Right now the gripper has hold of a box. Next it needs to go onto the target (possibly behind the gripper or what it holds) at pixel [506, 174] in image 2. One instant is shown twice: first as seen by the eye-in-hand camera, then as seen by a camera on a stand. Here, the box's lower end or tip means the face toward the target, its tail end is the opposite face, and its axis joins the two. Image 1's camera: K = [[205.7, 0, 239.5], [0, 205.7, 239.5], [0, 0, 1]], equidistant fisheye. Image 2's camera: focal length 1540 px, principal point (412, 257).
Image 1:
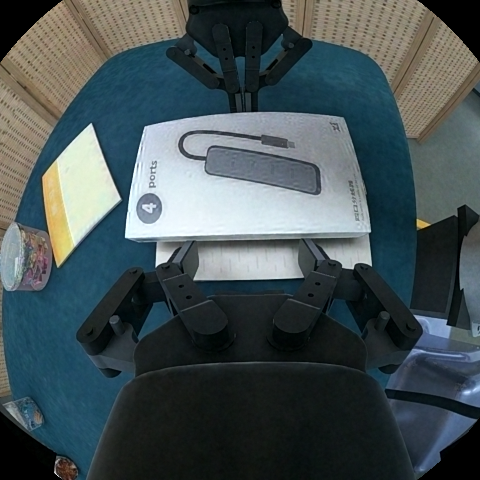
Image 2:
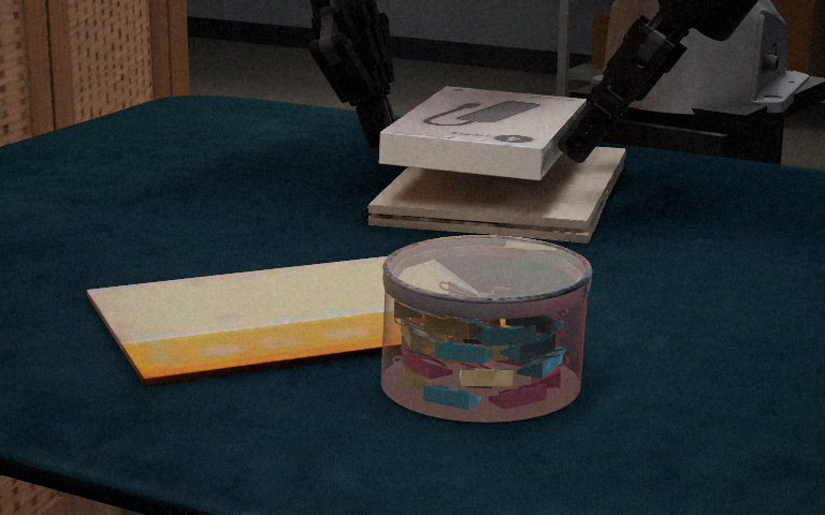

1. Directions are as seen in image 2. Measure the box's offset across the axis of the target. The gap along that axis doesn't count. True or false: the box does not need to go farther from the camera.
False
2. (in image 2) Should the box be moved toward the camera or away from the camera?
away from the camera
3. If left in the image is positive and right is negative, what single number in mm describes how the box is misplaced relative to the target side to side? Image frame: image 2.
+13.4 mm
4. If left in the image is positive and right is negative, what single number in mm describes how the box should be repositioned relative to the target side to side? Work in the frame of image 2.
-13.4 mm
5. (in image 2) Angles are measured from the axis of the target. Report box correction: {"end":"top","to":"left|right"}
{"end":"top","to":"left"}
